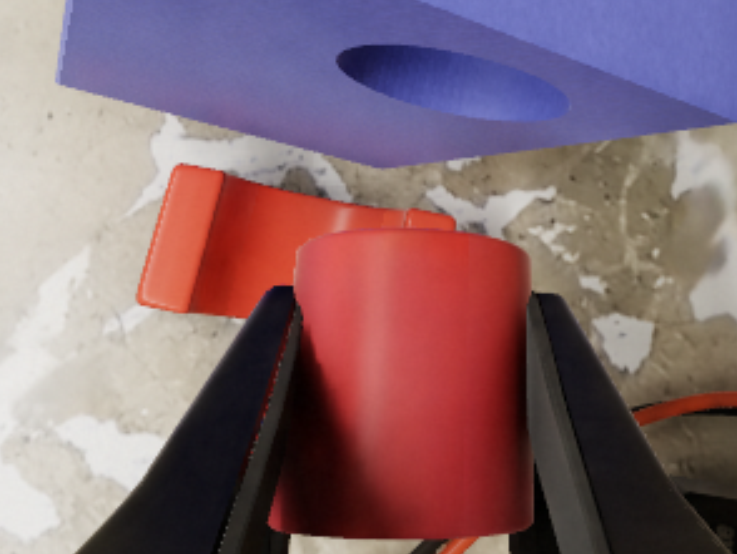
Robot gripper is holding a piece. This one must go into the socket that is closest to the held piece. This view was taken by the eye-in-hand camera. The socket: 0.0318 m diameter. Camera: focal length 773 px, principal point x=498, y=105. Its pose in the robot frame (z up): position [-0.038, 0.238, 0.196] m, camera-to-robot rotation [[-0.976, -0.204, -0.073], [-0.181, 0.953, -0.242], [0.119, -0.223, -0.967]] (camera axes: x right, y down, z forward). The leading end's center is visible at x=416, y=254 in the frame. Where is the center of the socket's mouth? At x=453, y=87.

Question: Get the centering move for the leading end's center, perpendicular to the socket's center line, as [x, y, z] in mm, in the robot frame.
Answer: [-0.4, 0.0, 0.2]
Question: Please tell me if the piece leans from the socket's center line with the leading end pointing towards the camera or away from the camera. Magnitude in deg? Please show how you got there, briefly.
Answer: If it were straight, the piece would be seen about 88° from end-on
It's seen about 78° from end-on
Its back end leans 88 - 78 = 10° towards the camera, so its leading end points away from the camera
=> 10° away
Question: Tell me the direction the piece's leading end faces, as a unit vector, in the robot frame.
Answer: [0.15, -0.97, -0.17]
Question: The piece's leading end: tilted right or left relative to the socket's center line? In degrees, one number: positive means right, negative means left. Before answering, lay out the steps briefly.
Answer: Leading end at x=416, y=254
30 mm back along its center line: x=402, y=521
If it were straight, that would be at x=363, y=508
The difference has a component of 39.7 px right
At about 8.71 px/mm, that's 39.7 / 8.71 = 4.6 mm
Its back end leans asin(4.6 / 30) = 9° that way, so its leading end points left
=> -9
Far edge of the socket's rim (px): x=448, y=113
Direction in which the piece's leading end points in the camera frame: [0.01, -0.92, 0.39]
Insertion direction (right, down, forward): [0.18, -0.95, 0.24]
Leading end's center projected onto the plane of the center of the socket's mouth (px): x=450, y=87
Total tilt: 13°
